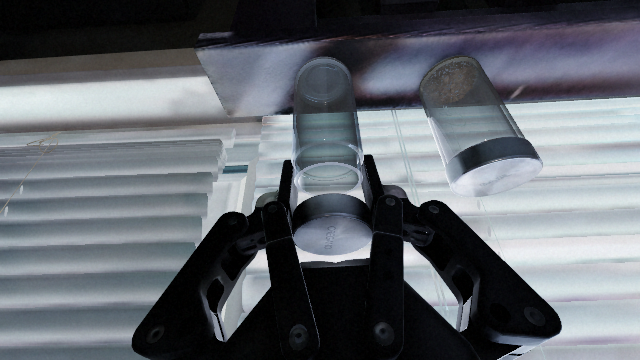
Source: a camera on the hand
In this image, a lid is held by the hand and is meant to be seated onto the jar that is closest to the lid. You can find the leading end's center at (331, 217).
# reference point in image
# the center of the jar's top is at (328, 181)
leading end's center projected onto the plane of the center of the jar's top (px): (330, 192)
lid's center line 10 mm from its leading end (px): (332, 232)
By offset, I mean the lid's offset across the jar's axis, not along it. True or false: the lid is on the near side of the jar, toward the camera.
False
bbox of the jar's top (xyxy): [294, 162, 363, 197]
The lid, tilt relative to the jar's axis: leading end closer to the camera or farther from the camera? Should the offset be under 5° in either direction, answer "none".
farther
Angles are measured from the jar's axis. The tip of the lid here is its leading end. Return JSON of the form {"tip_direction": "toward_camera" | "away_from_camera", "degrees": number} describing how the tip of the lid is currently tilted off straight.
{"tip_direction": "away_from_camera", "degrees": 11}
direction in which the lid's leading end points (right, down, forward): [-0.02, -0.74, 0.67]
